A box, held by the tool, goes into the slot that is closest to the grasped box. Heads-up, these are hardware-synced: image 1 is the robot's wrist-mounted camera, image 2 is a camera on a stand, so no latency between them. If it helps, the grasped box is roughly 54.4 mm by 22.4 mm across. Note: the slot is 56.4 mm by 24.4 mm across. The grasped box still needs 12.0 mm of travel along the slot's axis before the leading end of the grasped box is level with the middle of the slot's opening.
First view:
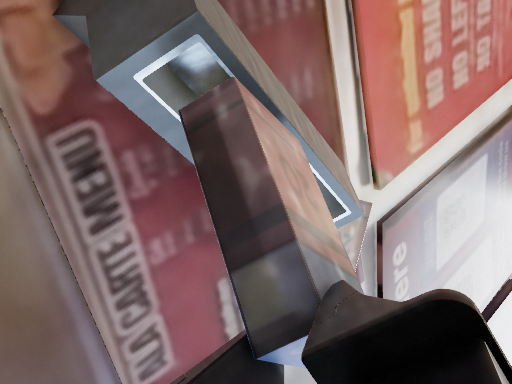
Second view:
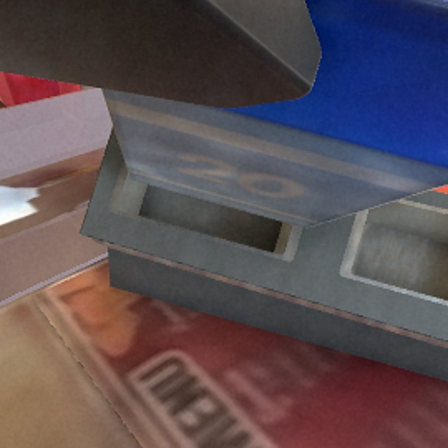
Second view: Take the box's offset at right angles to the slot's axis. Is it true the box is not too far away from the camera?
No

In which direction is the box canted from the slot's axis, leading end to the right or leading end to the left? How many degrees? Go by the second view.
left, 8°

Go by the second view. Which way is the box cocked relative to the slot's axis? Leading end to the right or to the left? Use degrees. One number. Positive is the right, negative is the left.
-8

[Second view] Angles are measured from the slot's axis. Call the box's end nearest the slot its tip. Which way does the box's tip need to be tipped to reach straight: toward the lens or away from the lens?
Toward the lens, by 4°.

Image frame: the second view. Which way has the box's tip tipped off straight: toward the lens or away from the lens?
Away from the lens, by 4°.

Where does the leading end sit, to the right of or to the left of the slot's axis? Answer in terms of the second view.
right

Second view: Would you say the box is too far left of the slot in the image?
No

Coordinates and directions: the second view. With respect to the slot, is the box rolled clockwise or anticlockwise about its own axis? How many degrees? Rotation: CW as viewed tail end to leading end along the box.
anticlockwise, 1°
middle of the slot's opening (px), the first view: (214, 107)
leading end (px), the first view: (244, 127)
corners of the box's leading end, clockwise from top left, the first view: (176, 110), (233, 75), (300, 141), (252, 168)
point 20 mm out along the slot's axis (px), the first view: (226, 146)
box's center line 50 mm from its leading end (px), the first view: (289, 248)
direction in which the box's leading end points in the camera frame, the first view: [-0.30, -0.83, 0.48]
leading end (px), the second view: (228, 167)
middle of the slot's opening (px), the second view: (207, 196)
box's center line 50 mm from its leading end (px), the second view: (281, 84)
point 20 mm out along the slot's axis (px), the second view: (205, 177)
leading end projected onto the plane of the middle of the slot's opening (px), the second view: (227, 179)
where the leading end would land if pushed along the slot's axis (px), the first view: (236, 105)

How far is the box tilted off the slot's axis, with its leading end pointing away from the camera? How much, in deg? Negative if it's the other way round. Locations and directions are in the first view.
-9

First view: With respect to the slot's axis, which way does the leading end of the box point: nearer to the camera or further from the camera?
nearer
